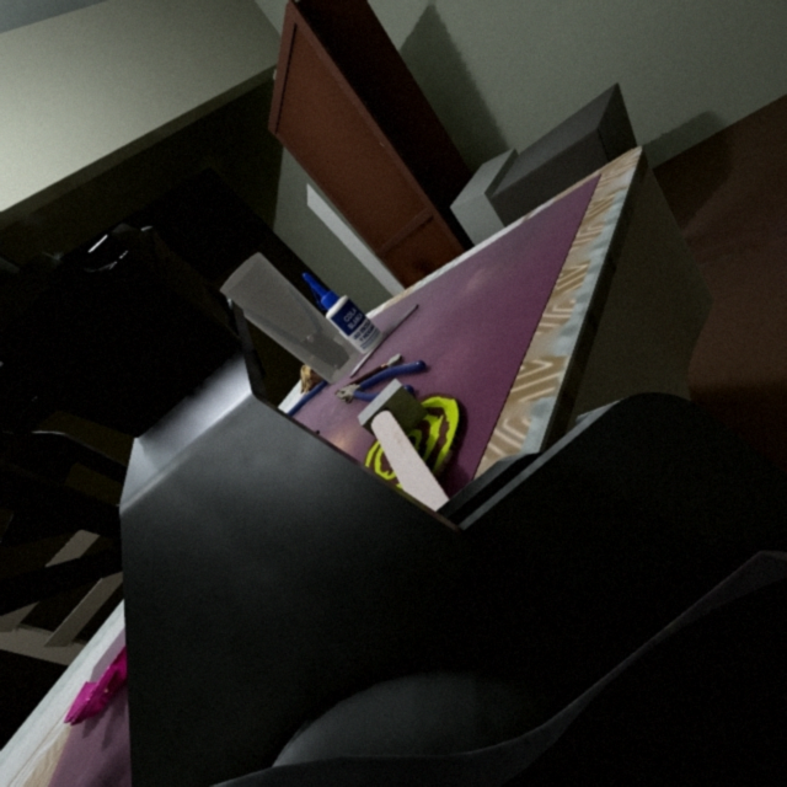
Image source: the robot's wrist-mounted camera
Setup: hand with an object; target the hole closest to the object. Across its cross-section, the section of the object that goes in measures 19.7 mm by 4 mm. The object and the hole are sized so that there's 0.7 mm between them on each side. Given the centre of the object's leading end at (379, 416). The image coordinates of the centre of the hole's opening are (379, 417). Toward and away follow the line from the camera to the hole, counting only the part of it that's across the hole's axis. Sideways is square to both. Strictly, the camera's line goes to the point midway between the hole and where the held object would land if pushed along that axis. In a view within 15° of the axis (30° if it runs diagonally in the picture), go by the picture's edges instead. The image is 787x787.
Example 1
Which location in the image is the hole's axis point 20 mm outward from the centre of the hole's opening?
(385, 426)
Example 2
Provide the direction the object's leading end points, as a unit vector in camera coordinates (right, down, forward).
[-0.32, -0.41, 0.86]
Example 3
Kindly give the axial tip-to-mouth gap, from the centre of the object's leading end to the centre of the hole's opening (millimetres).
2.3
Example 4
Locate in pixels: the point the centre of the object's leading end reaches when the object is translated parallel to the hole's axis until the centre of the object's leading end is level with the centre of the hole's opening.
(378, 415)
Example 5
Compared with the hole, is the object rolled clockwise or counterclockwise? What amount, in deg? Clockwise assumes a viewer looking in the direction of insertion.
5° clockwise
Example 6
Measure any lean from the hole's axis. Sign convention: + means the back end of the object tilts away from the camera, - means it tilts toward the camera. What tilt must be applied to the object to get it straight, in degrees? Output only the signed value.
-7
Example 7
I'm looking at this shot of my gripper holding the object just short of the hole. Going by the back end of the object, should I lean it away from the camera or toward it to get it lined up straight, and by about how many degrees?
Toward the camera, 7°
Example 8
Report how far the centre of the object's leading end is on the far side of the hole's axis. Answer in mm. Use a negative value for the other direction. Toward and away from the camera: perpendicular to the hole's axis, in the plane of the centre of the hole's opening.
-2.3
